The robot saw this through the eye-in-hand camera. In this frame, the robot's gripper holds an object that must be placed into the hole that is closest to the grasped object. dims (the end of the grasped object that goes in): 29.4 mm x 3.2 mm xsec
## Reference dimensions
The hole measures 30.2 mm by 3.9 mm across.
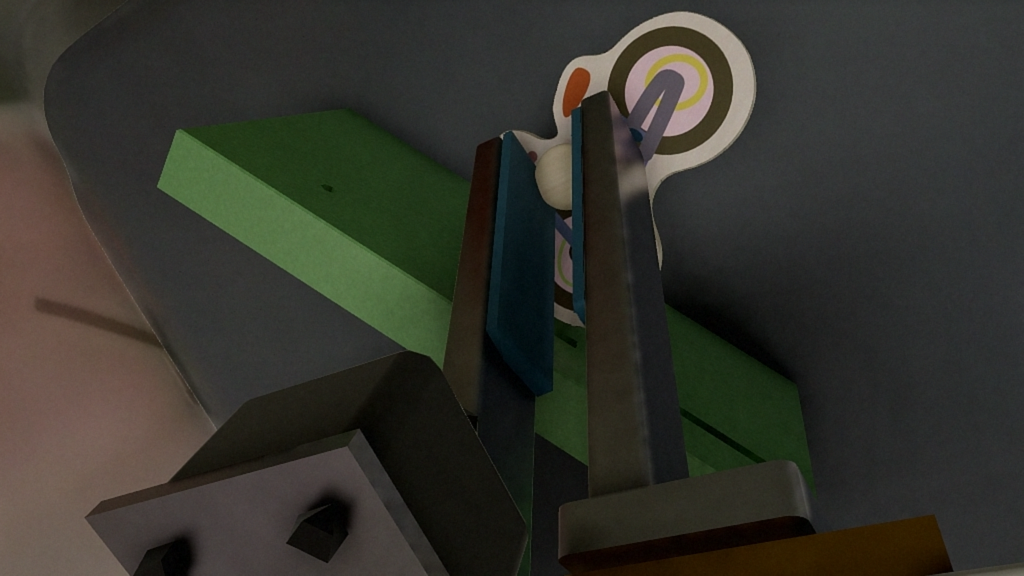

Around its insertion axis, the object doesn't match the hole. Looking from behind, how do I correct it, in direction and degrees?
Counter-clockwise by 8.2°
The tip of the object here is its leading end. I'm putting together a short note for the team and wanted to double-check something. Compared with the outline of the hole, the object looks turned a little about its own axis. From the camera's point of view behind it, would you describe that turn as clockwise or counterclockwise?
Clockwise
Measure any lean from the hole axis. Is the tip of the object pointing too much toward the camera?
Yes
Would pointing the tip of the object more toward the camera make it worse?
Yes
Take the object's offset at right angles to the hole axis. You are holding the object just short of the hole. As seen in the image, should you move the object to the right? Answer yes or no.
No
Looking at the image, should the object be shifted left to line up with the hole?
Yes
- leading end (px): [553, 314]
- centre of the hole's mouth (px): [520, 309]
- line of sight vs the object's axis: 71.3°
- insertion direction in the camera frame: [-0.47, 0.80, 0.37]
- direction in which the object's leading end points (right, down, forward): [-0.48, 0.82, 0.32]
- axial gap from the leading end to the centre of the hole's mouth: 2.5 mm
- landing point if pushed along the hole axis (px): [548, 323]
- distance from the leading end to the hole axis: 7.2 mm
